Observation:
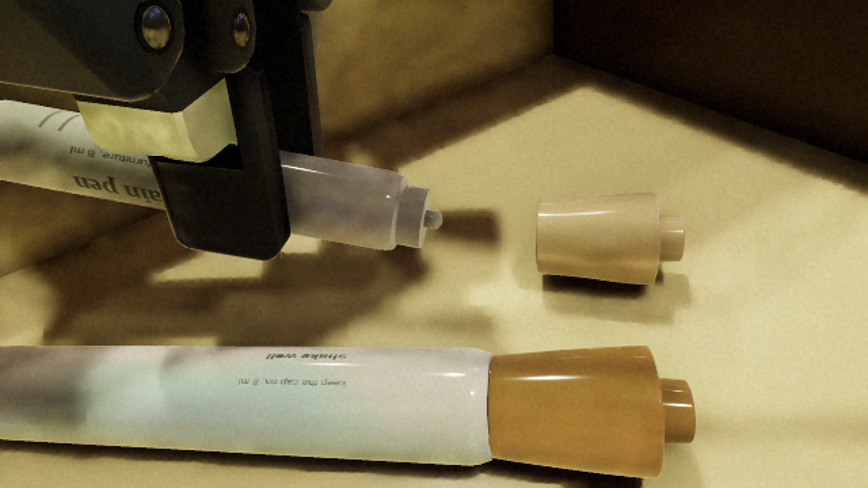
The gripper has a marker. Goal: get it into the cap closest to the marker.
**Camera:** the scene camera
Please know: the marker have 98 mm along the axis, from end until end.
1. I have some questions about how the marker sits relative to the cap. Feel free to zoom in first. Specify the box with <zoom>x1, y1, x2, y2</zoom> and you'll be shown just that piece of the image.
<zoom>270, 60, 640, 430</zoom>
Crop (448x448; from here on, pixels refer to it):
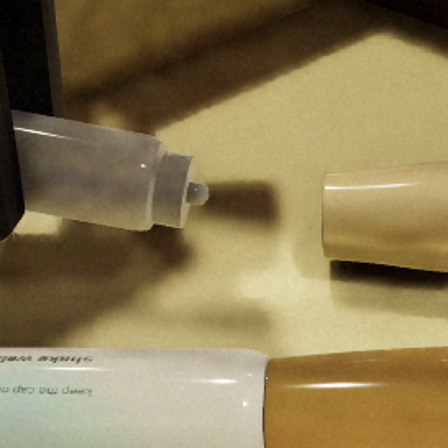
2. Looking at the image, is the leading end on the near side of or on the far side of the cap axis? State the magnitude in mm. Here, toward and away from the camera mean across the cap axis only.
Unclear from this view: probably between 22.0 mm to the near side and 1.0 mm to the near side. I'd look again from closer, or from another side.
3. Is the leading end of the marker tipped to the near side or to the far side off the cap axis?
far side
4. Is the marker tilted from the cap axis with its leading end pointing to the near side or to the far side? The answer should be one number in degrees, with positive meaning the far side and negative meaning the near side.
8
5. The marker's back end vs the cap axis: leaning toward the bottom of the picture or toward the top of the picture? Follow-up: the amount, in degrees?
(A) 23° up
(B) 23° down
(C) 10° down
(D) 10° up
D
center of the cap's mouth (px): [324, 215]
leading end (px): [208, 195]
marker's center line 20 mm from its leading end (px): [93, 174]
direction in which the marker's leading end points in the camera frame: [0.98, 0.18, -0.10]
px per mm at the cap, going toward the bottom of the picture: 6.0
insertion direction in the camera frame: [0.97, 0.01, -0.24]
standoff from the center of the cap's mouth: 18.8 mm
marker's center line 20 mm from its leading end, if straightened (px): [97, 195]
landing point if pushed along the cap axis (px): [323, 195]
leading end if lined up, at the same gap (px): [215, 214]
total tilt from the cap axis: 13°
